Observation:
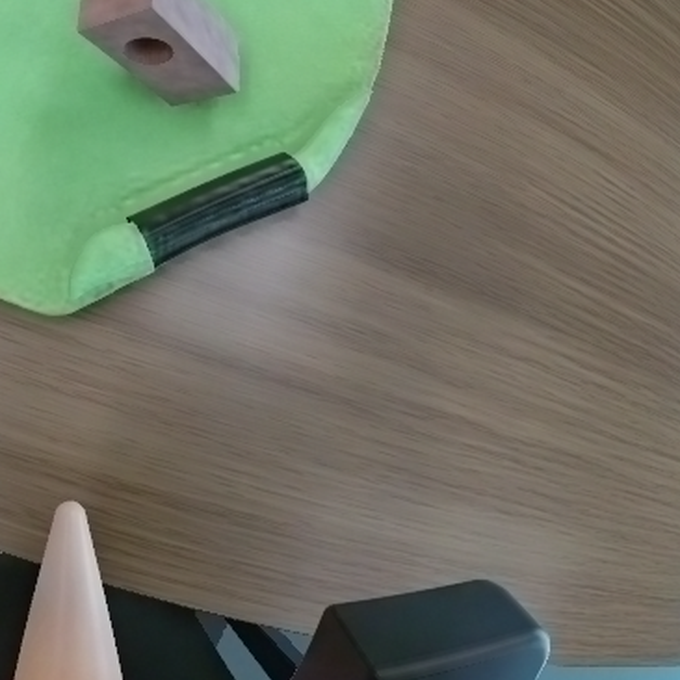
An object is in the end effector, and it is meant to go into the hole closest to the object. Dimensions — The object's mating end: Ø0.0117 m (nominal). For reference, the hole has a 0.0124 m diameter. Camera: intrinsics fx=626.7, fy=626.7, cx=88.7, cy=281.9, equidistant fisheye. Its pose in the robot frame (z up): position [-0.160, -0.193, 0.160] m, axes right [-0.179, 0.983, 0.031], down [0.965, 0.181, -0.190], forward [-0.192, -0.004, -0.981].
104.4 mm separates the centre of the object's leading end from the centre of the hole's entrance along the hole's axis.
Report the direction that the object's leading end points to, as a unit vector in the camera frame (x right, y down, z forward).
[0.02, -1.00, 0.09]

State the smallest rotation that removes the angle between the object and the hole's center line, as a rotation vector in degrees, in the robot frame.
[0, -6, -4]

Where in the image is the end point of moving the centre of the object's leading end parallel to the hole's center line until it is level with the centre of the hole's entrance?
(115, 47)

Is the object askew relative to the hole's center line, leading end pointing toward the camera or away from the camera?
Toward

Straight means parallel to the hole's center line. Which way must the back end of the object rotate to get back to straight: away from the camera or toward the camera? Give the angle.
Toward the camera, 6°

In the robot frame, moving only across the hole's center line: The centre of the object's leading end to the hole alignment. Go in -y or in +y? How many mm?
8 mm +y

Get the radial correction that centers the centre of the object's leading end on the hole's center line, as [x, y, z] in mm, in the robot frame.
[-0.7, 8.1, -0.2]

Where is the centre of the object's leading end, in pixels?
(70, 501)

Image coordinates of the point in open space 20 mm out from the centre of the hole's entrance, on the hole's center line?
(142, 124)

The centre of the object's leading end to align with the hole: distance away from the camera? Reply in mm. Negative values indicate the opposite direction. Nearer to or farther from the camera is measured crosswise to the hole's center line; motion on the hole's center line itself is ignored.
1

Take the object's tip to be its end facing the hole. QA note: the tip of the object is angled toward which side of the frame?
Left

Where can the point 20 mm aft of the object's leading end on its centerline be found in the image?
(68, 589)

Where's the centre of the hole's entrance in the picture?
(148, 51)

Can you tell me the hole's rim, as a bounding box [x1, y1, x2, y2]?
[122, 37, 173, 64]

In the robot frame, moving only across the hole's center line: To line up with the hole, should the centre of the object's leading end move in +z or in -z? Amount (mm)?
0 mm
